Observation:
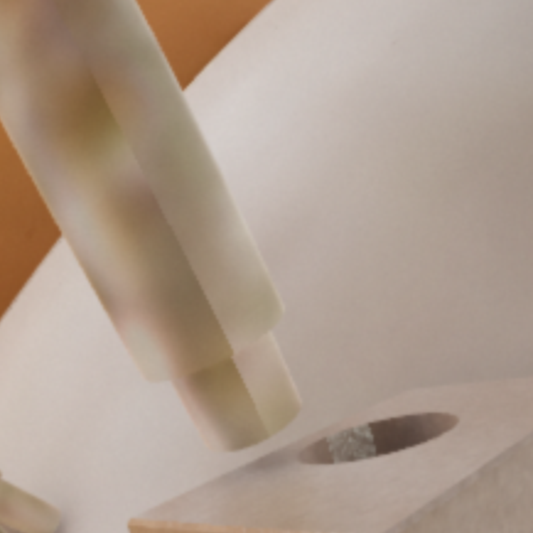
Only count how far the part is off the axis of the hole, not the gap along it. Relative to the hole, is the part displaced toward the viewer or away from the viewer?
Away from the viewer

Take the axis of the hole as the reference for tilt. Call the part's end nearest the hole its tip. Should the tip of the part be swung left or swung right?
It should be swung left.

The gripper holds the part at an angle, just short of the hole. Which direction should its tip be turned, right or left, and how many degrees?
Left, 8 degrees

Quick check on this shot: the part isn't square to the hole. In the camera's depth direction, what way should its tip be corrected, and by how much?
Toward the camera, 16°

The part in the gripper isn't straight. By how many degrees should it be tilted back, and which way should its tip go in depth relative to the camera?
16°, tip toward the camera

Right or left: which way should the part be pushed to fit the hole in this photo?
It should be pushed to the right.
